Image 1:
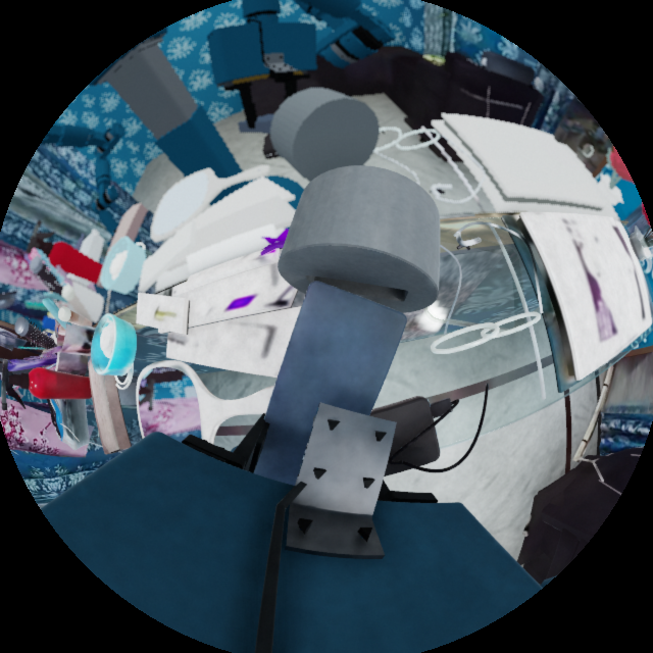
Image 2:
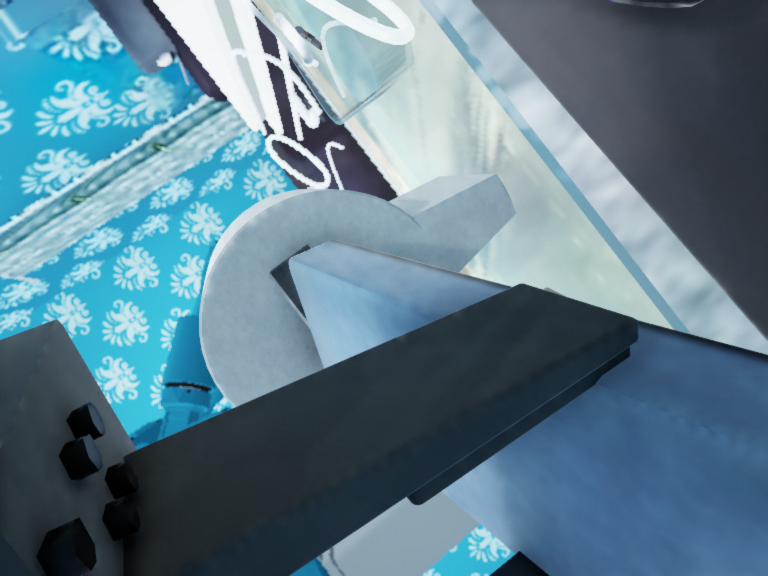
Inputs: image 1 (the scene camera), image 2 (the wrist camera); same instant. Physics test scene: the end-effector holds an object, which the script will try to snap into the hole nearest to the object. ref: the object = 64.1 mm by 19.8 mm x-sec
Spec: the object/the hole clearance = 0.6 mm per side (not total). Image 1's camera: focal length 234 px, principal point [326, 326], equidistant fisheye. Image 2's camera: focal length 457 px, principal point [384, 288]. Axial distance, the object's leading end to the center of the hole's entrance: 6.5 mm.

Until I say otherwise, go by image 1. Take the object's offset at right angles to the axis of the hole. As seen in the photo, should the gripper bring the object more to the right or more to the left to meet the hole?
It should bring it more to the left.
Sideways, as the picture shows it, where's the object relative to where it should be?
Too far right
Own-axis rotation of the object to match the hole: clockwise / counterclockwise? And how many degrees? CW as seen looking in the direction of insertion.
16° counterclockwise
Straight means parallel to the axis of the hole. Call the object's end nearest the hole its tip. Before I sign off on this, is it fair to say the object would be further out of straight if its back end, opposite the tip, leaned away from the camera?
Yes
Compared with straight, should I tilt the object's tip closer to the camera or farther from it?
Farther from the camera.
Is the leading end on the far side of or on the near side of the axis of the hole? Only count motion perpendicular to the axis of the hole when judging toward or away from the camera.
Near side
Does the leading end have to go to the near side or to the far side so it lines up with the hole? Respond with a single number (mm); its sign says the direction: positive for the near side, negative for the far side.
-2
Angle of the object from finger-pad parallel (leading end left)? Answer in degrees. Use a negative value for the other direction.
-1
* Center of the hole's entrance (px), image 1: [356, 288]
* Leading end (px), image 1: [359, 297]
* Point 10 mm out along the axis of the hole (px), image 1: [353, 302]
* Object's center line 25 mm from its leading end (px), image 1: [346, 335]
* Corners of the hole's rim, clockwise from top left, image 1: [304, 275], [409, 290], [403, 301], [311, 287]
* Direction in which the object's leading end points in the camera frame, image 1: [0.34, -0.94, -0.06]
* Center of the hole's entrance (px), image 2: [337, 321]
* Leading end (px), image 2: [332, 322]
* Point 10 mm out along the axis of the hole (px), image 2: [343, 328]
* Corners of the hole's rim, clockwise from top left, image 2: [266, 273], [312, 240], [399, 363], [360, 394]
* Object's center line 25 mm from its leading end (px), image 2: [366, 342]
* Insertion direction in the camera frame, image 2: [-0.32, -0.21, 0.92]
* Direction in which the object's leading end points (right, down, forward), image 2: [-0.56, -0.21, 0.80]
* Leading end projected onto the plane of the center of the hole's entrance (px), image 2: [328, 318]
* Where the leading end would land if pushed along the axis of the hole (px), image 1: [361, 288]
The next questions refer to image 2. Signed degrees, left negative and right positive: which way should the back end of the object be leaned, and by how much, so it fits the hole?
-15°
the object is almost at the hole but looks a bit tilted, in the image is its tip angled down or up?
its tip is angled up.
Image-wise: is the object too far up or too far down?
Too far up
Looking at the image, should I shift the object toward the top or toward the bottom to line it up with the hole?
Shift it toward the bottom of the image.
